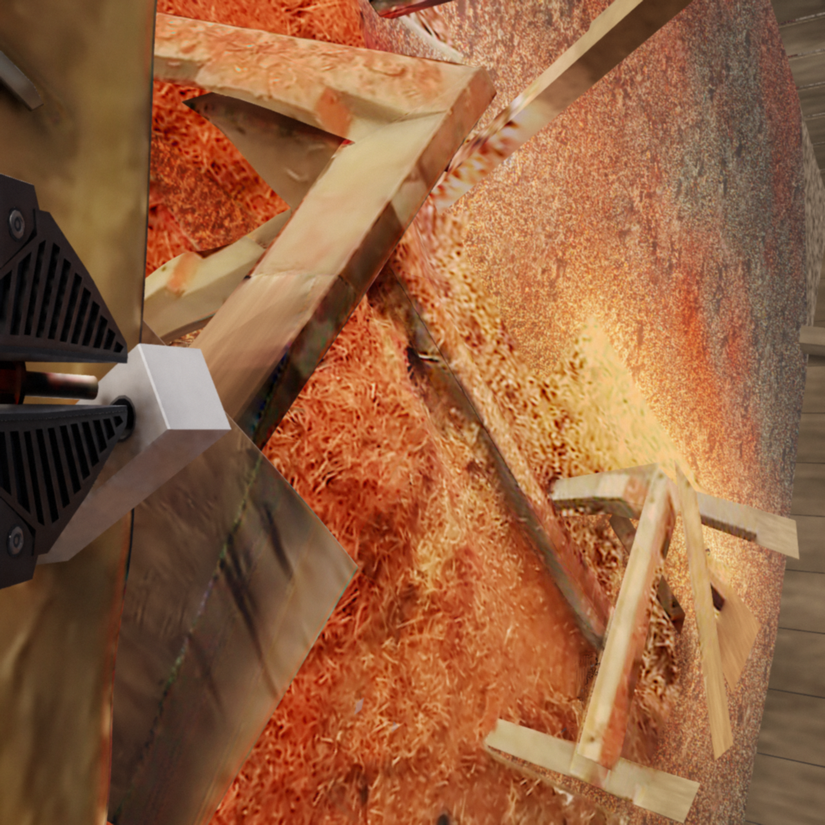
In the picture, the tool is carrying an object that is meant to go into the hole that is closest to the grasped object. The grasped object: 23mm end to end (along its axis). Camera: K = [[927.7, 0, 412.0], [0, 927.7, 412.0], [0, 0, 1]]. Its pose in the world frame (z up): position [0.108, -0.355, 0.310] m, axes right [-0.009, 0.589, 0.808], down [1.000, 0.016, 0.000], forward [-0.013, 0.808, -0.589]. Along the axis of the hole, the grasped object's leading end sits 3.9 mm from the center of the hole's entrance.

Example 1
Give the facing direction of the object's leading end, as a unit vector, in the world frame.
[0.01, 0.96, 0.26]
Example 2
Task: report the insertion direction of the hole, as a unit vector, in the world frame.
[0.00, 1.00, 0.00]
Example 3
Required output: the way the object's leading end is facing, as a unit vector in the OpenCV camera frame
[0.78, 0.03, 0.62]
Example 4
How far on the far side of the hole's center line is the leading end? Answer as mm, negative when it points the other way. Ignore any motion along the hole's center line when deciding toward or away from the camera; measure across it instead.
5
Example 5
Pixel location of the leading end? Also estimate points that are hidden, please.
(95, 388)
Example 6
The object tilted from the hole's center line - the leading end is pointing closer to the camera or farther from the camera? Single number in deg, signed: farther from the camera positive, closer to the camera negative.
-15
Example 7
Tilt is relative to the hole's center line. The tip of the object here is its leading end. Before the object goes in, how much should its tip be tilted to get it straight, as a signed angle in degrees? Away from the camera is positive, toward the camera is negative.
+15°
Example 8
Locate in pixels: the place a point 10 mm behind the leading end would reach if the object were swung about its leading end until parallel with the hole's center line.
(56, 386)
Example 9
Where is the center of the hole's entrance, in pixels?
(120, 418)
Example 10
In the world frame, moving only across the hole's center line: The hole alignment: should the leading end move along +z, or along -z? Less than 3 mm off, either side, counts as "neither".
+z
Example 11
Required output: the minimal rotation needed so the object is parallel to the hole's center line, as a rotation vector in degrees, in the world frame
[-15, 0, 1]
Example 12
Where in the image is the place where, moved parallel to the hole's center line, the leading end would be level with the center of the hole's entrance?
(109, 388)
